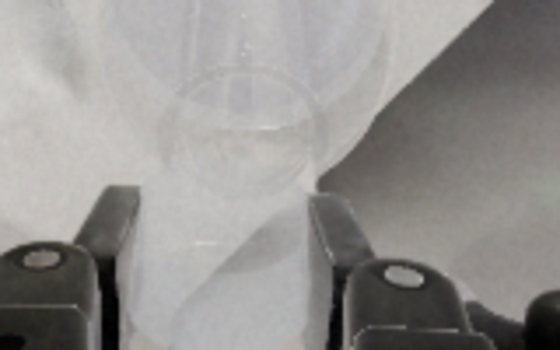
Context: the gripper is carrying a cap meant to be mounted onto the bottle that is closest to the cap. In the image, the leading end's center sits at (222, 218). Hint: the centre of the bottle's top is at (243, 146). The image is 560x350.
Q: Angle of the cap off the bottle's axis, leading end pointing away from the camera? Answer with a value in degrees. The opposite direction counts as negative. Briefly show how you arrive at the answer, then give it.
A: If it were straight, the cap would be seen about 37° from end-on
It's seen about 48° from end-on
Its rear end leans 48 - 37 = 11° further from the camera, so its leading end points nearer to the camera
Answer: -11
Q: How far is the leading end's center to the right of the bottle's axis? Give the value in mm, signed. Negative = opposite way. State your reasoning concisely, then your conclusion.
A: Leading end at (222, 218), bottle at (243, 146)
Gap along the axis ≈ 23.5 mm
Pushed straight on, it lands at (226, 143)
Its miss has a component of 16.7 px to the left
Scale that way ≈ 5.29 px/mm
Offset = 16.7 / 5.29 = 3.2 mm
Answer: -3.2
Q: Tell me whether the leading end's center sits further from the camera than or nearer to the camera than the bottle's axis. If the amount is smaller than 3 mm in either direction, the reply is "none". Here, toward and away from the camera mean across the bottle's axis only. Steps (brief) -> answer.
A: Leading end at (222, 218), bottle at (243, 146)
Gap along the axis ≈ 23.5 mm
Pushed straight on, it lands at (226, 143)
Its miss has a component of 2.0 px nearer to the camera
Scale that way ≈ 4.48 px/mm
Offset = 2.0 / 4.48 = 0.4 mm
Answer: none
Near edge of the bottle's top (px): (246, 66)
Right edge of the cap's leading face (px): (311, 222)
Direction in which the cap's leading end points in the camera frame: [0.04, -0.71, 0.70]
